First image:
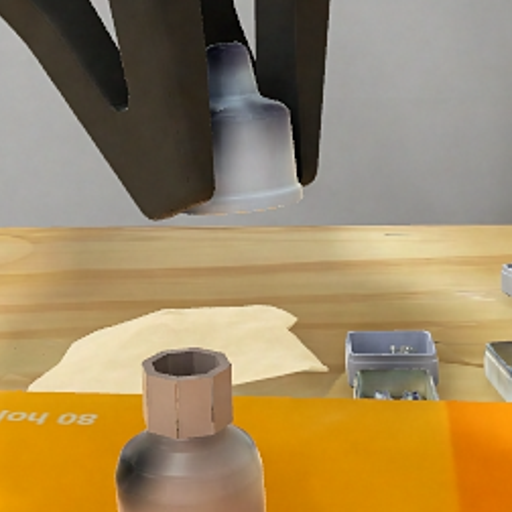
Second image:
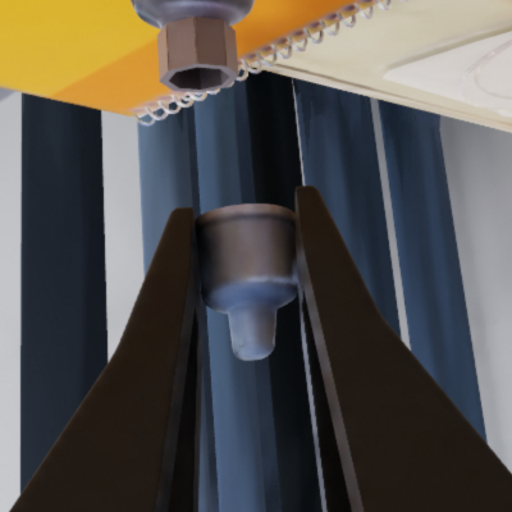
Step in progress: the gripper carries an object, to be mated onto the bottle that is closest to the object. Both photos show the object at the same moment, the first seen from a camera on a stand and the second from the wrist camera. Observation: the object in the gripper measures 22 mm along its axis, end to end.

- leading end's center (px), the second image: (244, 221)
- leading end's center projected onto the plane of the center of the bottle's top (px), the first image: (245, 367)
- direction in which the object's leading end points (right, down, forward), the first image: [0.11, 0.99, 0.03]
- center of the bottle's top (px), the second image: (199, 79)
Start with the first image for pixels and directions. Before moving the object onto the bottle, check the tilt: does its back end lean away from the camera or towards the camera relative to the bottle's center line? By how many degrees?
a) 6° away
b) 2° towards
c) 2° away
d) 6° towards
a
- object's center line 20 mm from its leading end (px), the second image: (252, 343)
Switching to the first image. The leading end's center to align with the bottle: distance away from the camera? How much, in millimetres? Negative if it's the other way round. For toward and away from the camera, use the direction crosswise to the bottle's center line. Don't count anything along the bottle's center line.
2.4
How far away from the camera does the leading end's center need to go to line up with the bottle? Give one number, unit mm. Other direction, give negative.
2.4
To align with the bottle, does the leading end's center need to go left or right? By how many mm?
left, 8.3 mm
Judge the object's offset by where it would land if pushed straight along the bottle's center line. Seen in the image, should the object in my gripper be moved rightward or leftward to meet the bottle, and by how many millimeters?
Leftward, 8.3 mm
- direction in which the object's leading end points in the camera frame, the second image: [-0.13, -0.88, 0.46]
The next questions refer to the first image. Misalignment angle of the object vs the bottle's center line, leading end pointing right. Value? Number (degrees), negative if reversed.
5
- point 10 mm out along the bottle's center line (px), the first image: (183, 294)
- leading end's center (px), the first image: (241, 205)
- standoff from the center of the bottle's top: 23.0 mm
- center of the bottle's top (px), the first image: (186, 363)
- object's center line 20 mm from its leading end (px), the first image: (225, 58)
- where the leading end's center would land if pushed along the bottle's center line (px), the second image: (234, 90)
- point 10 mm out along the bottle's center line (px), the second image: (203, 136)
